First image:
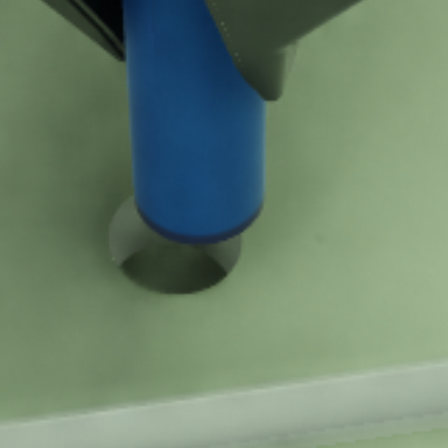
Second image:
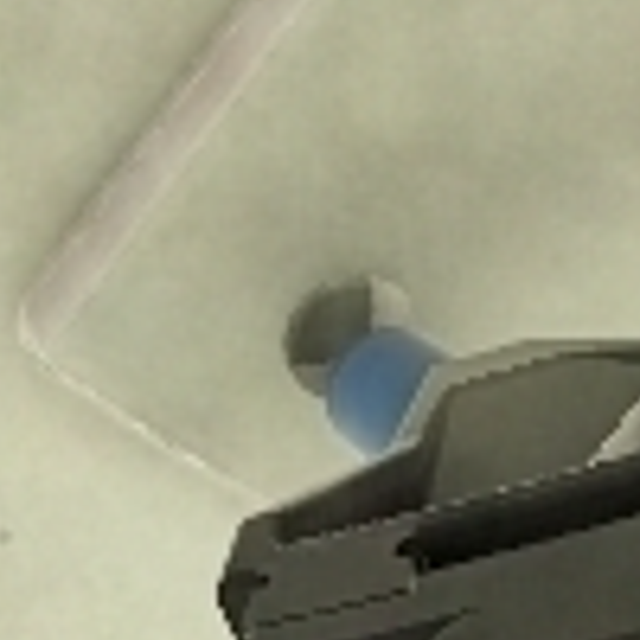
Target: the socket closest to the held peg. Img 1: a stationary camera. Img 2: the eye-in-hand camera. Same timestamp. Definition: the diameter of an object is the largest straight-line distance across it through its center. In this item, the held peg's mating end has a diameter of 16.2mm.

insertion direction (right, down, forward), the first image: [-0.01, 0.58, 0.82]
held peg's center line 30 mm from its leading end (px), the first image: (193, 29)
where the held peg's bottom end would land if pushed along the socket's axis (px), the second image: (353, 359)
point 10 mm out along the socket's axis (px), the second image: (378, 364)
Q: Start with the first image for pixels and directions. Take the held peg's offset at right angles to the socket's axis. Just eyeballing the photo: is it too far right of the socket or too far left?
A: It's too far right.
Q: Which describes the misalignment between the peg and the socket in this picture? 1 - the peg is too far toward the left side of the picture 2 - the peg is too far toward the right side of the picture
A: 2
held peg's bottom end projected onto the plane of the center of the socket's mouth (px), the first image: (195, 248)
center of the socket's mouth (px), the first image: (175, 238)
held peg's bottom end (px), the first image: (199, 195)
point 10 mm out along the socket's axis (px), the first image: (178, 192)
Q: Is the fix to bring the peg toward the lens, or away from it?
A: Away from the lens, 1 mm.
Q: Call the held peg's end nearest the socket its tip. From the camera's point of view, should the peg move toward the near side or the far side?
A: Toward the far side.
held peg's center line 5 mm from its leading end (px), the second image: (403, 401)
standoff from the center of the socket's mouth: 12 mm
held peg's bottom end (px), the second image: (387, 390)
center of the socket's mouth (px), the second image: (349, 338)
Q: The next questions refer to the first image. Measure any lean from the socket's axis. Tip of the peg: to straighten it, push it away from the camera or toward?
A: Away
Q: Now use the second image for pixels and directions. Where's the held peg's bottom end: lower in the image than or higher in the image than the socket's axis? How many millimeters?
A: lower, 3 mm
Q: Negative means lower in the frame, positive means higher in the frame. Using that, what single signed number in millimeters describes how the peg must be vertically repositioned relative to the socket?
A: +3 mm
